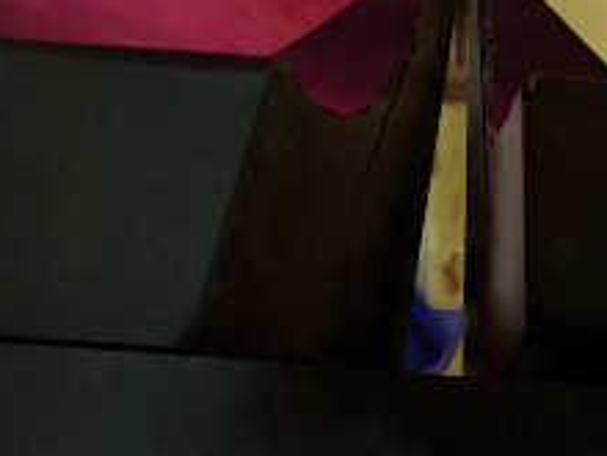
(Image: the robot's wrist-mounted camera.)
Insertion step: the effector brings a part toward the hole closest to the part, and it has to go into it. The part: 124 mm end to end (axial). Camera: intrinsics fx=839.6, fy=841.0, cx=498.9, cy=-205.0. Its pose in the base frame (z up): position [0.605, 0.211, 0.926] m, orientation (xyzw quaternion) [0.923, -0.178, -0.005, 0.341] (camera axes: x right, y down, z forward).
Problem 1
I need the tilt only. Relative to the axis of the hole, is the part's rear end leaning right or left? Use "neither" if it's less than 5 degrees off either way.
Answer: left
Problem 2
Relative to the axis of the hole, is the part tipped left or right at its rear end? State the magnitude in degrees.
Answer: left, 7 degrees
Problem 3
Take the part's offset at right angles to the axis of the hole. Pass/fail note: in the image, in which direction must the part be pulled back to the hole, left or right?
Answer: Left
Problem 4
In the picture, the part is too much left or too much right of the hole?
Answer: Too much right
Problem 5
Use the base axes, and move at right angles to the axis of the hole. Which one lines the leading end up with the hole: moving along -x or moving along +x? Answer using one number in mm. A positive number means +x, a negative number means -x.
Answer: -9.1
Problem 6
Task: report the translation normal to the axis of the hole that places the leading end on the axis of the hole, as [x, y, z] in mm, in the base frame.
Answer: [-9.1, 4.9, 6.0]
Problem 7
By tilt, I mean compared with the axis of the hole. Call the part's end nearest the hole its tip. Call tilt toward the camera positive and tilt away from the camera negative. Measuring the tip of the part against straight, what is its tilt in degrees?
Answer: +9°
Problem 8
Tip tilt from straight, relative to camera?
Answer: 9° toward the camera.
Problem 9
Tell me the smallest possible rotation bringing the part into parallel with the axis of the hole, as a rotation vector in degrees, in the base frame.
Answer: [9, -5, -4]
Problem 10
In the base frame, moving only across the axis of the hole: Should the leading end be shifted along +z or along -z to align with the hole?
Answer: +z
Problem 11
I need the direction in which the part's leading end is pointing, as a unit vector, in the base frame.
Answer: [-0.40, -0.90, 0.18]
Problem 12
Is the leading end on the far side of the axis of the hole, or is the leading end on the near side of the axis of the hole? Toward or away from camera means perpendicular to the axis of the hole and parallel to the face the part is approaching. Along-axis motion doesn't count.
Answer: far side
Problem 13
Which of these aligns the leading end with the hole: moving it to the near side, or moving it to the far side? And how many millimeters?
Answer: near side, 8.7 mm
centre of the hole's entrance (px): [403, 309]
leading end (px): [448, 275]
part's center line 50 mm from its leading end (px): [456, 122]
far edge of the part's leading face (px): [456, 240]
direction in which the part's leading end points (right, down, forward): [-0.06, 0.88, 0.48]
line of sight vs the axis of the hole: 20 degrees
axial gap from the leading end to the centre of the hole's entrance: 1.7 mm
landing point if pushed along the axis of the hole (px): [447, 278]
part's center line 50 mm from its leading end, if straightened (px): [478, 164]
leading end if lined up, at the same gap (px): [403, 306]
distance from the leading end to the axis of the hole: 11.9 mm
